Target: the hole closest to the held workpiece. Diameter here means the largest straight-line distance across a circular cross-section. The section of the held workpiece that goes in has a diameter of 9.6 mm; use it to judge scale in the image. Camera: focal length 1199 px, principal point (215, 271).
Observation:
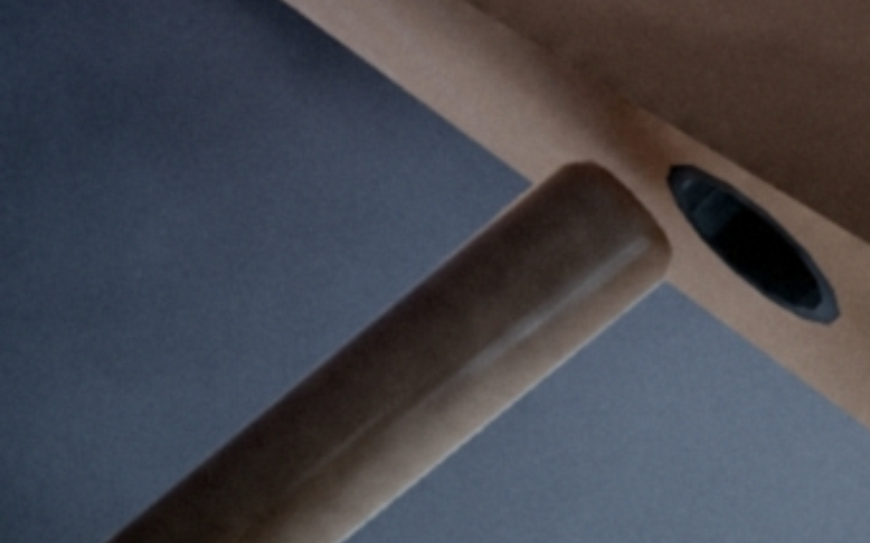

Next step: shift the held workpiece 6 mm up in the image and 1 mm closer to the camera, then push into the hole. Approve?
Not yet. That move goes the wrong way. Tilt the held workpiece's rear end 3° down in the image and 2° closer to the camera, pivoting on its leading end. Shift the held workpiece 6 mm down in the image and 1 mm closer to the camera. Then guide it straight in.
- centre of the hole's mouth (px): (749, 244)
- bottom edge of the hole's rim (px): (817, 309)
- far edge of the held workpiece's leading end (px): (617, 221)
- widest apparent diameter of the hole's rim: 182 px
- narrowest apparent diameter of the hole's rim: 54 px
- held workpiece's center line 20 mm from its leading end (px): (377, 412)
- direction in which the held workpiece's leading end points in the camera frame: [0.76, -0.64, -0.07]
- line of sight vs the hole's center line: 73°
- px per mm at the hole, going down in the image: 17.4
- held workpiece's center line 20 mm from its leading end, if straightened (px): (387, 424)
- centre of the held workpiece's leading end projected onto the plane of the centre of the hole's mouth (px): (666, 173)
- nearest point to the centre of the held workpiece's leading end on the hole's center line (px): (708, 280)
